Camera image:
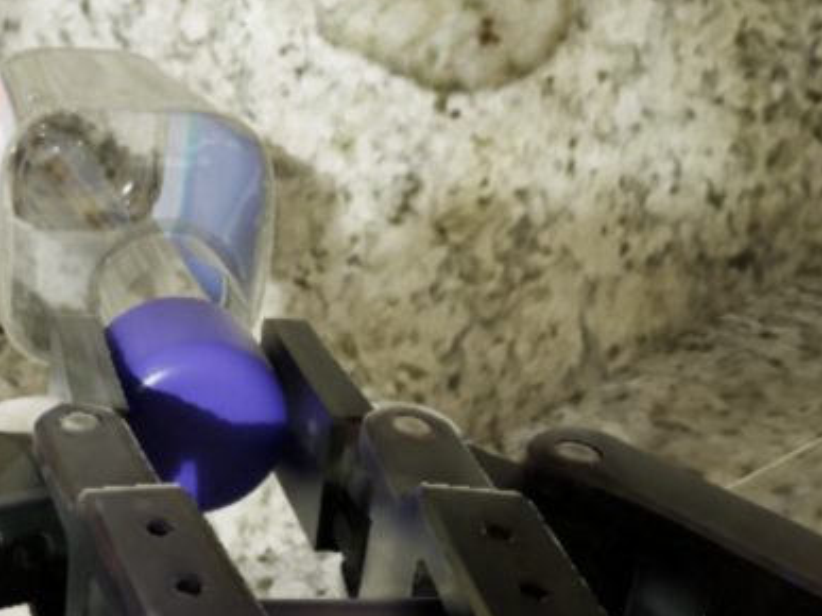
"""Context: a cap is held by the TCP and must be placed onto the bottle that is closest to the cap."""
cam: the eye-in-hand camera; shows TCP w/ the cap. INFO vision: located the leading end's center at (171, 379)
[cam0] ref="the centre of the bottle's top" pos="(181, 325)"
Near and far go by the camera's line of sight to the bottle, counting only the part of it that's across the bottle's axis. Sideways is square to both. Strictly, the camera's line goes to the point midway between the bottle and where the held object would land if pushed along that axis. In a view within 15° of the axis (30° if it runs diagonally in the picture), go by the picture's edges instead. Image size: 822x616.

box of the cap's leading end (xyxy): [80, 295, 262, 457]
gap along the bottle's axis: 11.6 mm
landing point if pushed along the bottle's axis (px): (158, 351)

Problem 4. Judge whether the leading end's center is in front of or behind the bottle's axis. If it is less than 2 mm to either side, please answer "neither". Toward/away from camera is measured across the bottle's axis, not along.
behind

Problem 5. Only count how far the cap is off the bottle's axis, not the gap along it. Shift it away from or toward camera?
Toward

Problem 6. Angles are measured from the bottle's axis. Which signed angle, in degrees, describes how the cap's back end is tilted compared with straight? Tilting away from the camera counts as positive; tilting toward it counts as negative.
+3°

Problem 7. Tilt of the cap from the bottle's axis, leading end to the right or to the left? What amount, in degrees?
2° right
